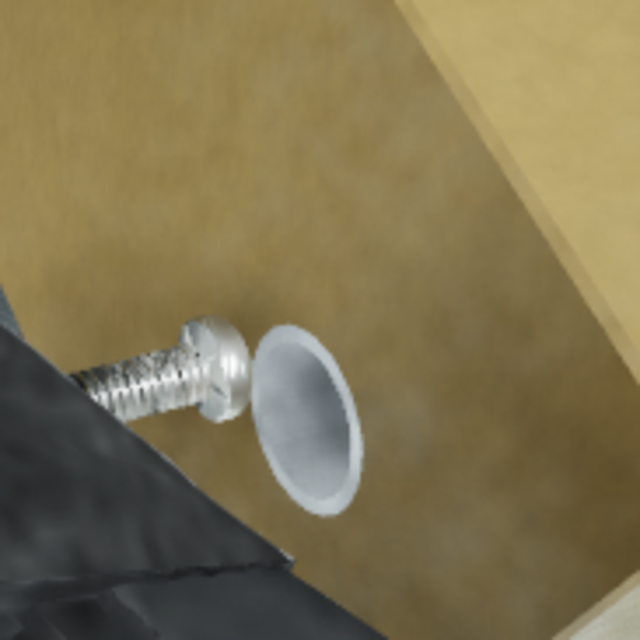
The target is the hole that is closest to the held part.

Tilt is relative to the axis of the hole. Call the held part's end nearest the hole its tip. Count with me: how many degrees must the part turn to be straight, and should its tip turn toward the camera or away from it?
4.2 degrees, away from the camera.
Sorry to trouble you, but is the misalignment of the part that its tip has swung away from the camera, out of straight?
No
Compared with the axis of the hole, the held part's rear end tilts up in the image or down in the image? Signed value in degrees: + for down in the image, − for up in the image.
+0.2
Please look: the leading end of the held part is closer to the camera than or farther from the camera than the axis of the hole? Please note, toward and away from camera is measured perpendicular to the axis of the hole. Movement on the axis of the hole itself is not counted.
Closer
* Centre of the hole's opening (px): (303, 420)
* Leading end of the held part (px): (238, 360)
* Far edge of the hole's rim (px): (264, 429)
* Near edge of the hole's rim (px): (346, 411)
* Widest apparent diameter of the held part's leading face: 106 px
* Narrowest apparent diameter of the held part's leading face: 44 px
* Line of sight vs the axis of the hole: 59.6°
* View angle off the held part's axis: 65.4°
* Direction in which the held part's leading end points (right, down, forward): [0.92, -0.24, 0.30]
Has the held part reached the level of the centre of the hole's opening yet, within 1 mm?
No
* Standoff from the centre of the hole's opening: 7.9 mm
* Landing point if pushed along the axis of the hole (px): (339, 335)
